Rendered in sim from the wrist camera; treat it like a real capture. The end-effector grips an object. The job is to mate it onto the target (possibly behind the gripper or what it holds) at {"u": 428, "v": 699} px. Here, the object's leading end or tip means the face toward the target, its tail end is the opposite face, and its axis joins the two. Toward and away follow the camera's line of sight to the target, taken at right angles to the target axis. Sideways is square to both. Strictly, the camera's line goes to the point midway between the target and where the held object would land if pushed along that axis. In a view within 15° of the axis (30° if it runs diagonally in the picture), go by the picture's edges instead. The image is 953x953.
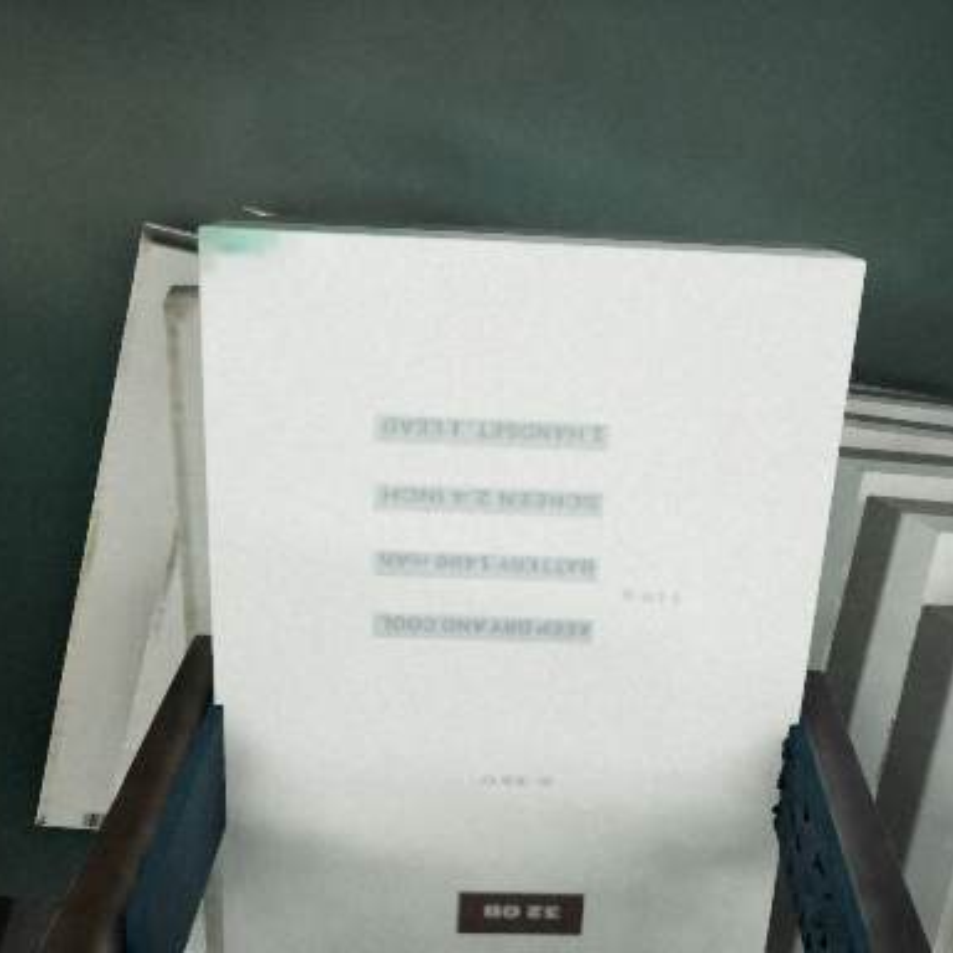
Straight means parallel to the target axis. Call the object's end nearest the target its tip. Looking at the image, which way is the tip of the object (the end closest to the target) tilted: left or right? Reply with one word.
right
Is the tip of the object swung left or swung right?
It's swung right.
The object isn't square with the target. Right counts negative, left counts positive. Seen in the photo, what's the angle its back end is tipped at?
12°
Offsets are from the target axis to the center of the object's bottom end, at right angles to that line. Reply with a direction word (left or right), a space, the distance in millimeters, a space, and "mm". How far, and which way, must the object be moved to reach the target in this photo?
left 14.0 mm
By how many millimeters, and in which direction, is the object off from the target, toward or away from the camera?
8.5 mm toward the camera
